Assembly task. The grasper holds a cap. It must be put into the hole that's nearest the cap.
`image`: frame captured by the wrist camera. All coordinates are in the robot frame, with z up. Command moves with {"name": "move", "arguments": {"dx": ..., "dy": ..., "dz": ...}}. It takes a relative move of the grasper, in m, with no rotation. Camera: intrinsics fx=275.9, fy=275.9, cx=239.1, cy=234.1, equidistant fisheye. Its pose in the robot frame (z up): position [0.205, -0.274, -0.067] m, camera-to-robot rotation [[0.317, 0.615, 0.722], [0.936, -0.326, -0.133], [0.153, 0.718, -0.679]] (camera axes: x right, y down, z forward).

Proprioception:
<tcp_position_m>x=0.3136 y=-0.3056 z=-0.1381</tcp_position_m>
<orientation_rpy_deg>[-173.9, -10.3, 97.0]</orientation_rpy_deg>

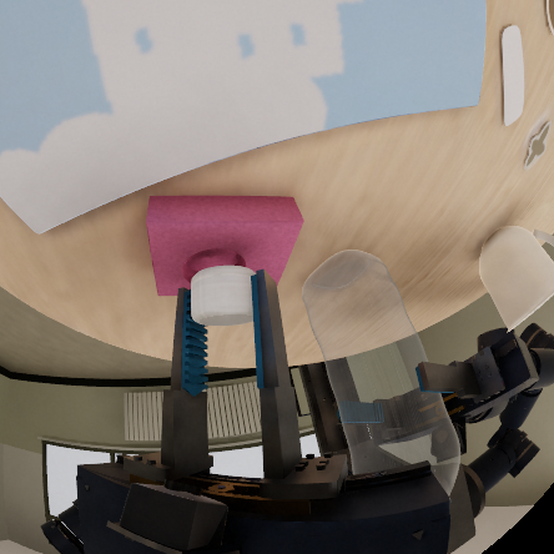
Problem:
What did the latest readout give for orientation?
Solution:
[-173.9, -10.3, 97.0]
